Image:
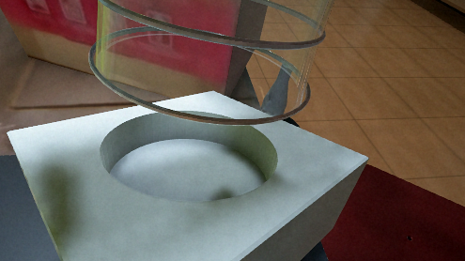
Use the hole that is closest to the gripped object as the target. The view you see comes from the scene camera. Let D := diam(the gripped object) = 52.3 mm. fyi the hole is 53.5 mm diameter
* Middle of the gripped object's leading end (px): (204, 68)
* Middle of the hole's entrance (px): (191, 143)
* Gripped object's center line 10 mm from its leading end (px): (211, 23)
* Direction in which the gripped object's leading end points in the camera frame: [-0.16, 0.73, 0.67]

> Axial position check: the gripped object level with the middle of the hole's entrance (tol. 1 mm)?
No
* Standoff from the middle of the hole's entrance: 24 mm
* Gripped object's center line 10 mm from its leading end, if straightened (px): (207, 22)
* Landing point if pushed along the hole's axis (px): (198, 149)

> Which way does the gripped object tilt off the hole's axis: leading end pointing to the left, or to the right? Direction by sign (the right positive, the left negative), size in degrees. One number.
-5

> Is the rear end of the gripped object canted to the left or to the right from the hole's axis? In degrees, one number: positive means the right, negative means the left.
5

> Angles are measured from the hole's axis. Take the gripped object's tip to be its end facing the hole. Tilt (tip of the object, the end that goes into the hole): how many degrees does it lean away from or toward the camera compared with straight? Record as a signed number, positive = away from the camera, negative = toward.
9°

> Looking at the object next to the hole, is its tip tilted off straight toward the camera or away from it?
Its tip is tilted off away from the camera.

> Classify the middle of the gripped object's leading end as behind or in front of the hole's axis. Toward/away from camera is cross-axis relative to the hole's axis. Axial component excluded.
In front

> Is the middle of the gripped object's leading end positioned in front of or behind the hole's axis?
In front
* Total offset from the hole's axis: 4 mm
